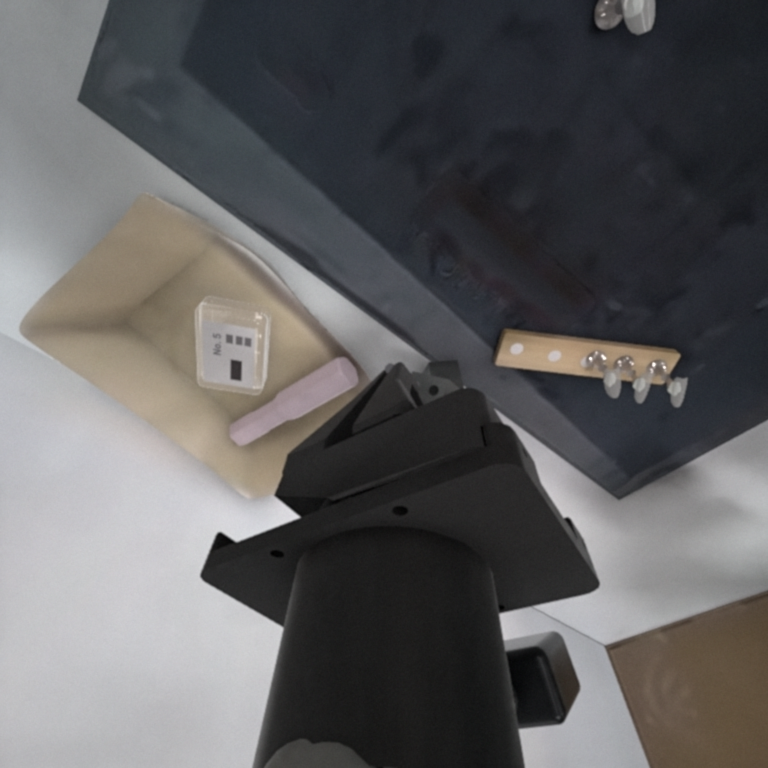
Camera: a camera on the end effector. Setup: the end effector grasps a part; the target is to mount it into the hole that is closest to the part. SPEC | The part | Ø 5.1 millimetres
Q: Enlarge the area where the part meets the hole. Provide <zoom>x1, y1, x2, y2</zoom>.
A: <zoom>370, 340, 470, 440</zoom>
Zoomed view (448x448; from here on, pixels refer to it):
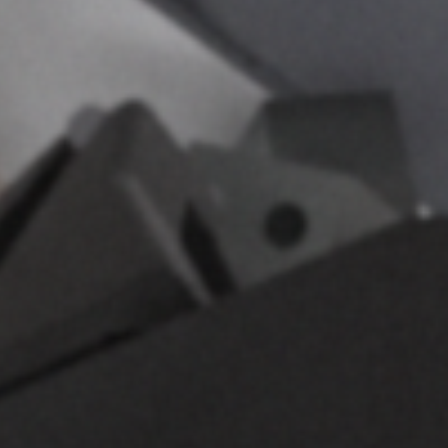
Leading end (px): (202, 204)

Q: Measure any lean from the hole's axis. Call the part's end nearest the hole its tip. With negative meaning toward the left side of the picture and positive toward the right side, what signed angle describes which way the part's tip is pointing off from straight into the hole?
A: +5°

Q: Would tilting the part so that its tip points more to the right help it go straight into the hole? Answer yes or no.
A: no
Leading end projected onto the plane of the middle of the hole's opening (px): (233, 226)
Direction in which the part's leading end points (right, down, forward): [0.51, 0.31, 0.80]
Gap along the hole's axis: 10 mm

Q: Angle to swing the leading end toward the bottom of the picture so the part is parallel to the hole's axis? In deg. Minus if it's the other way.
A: -4
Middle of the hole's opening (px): (285, 225)

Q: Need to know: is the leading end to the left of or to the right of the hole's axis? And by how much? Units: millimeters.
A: Left, 6 mm

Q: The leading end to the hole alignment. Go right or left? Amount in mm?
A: Right, 6 mm
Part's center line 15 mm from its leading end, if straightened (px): (151, 170)
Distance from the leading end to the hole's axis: 7 mm
